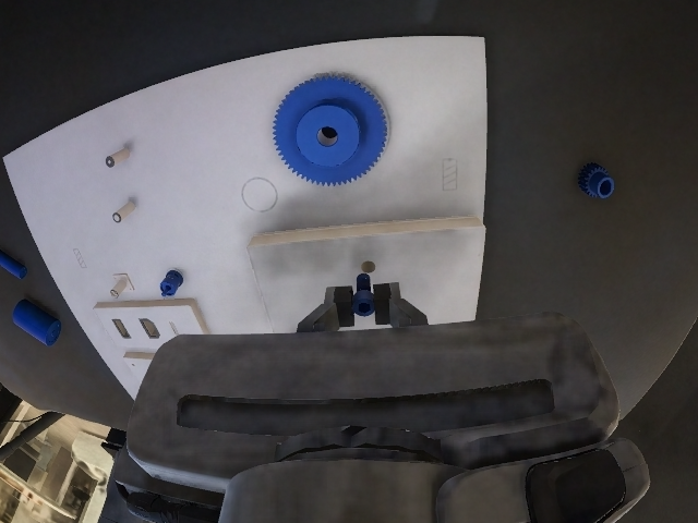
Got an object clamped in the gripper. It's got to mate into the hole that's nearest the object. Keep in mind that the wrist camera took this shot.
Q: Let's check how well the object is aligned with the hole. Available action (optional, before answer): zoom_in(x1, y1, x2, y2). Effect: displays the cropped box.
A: zoom_in(300, 250, 410, 360)
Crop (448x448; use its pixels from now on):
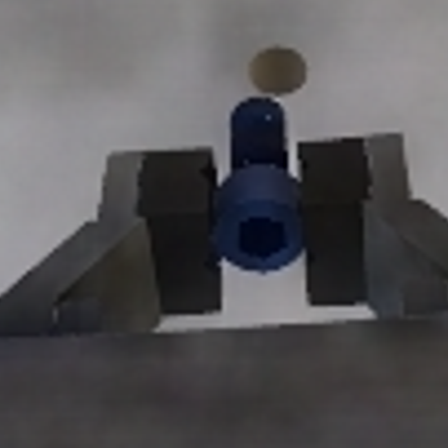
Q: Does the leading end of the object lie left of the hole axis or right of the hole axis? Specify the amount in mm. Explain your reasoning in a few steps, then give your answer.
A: Leading end at (258, 116), hole at (278, 72)
Gap along the axis ≈ 9.7 mm
Pushed straight in, it lands at (257, 80)
Its miss has a component of 20.8 px left
Scale that way ≈ 6.45 px/mm
Offset = 20.8 / 6.45 = 3.2 mm
=> left, 3.2 mm
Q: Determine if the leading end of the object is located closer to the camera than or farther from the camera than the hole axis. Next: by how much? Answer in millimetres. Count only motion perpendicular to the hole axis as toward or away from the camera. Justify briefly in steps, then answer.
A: Leading end at (258, 116), hole at (278, 72)
Gap along the axis ≈ 9.7 mm
Pushed straight in, it lands at (257, 80)
Its miss has a component of 8.2 px farther from the camera
Scale that way ≈ 5.39 px/mm
Offset = 8.2 / 5.39 = 1.5 mm
=> farther, 1.5 mm
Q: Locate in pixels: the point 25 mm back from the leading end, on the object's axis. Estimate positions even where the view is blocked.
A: (256, 223)
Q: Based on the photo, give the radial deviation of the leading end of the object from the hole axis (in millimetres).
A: 3.6 mm
